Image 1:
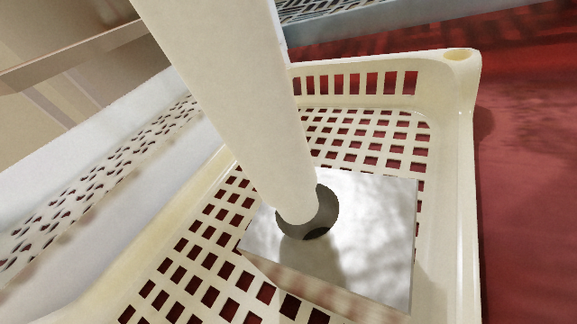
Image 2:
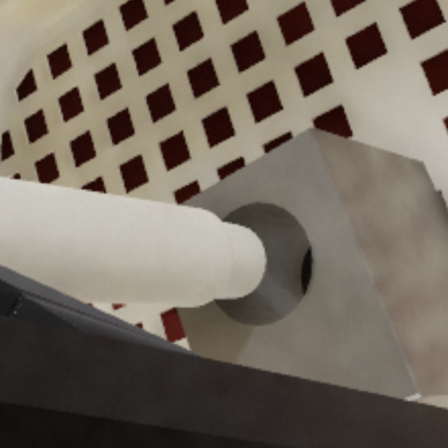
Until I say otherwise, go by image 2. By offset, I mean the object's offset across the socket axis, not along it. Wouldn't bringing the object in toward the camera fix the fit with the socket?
Yes
